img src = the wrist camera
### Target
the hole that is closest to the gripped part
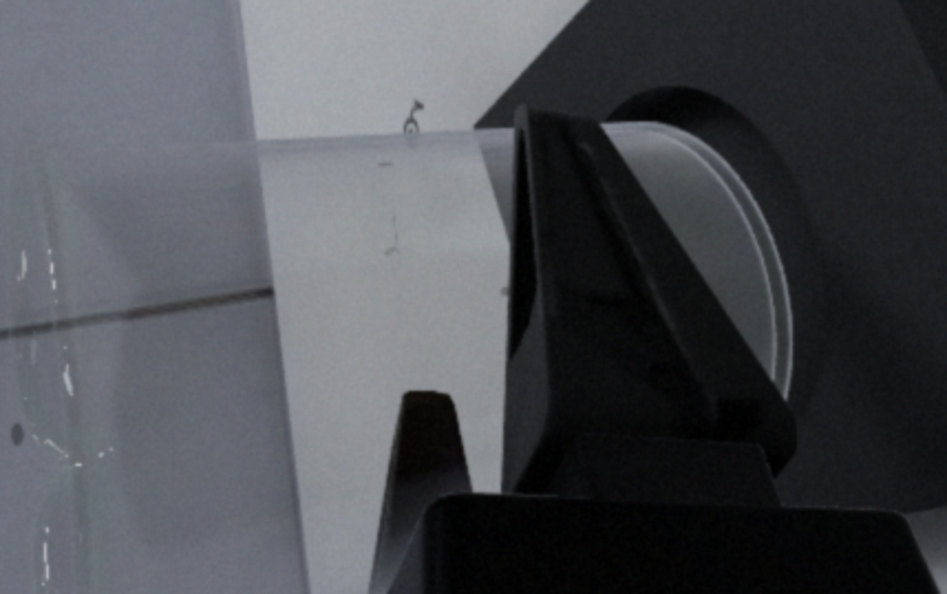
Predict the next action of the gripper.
Shift the gripped part 5.0 mm up in the image and 4.1 mm farther from the camera. Then slide it straight in.
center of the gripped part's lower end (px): [665, 303]
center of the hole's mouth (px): [677, 274]
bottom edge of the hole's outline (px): [722, 467]
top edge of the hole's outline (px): [635, 94]
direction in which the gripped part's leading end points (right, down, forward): [0.80, -0.05, 0.59]
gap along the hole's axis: 8.2 mm
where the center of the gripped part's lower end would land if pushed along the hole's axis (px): [695, 295]
